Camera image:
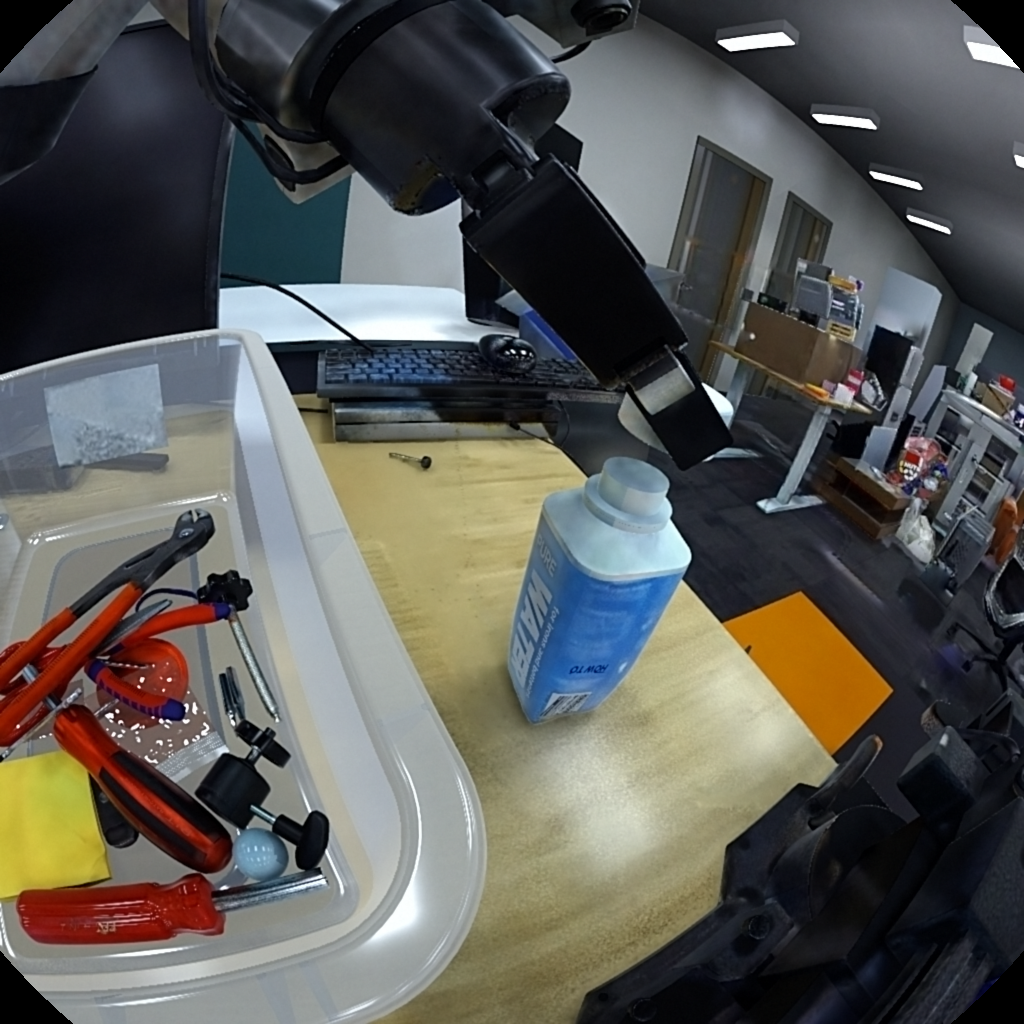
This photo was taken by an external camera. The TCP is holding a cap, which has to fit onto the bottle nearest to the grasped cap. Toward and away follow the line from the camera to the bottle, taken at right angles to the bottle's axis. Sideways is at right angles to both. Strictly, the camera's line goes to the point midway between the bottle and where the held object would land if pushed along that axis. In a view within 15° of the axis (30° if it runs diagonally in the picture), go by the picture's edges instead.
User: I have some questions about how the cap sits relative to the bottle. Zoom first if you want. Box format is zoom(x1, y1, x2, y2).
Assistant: zoom(550, 350, 750, 550)
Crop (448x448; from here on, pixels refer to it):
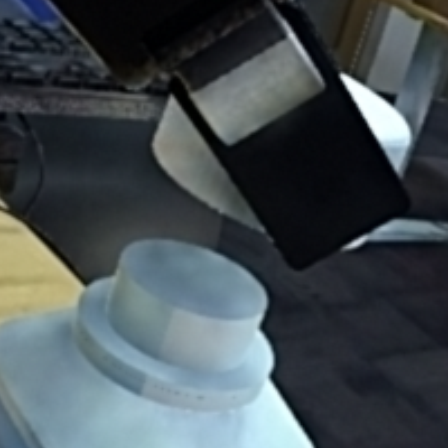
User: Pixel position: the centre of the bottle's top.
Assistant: (195, 277)
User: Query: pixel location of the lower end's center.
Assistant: (261, 186)
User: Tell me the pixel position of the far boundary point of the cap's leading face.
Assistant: (271, 152)
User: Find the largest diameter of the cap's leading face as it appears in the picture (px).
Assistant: 233 px
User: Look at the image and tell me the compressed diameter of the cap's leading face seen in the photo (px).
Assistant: 77 px
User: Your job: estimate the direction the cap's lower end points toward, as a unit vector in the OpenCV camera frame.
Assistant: [-0.23, 0.78, 0.58]
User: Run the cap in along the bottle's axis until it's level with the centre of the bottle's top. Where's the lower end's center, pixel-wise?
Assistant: (225, 285)
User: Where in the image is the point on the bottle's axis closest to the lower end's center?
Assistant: (229, 177)
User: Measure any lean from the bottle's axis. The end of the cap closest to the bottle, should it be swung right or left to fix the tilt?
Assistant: It should be swung right.
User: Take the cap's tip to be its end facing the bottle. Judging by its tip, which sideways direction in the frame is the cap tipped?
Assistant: Left
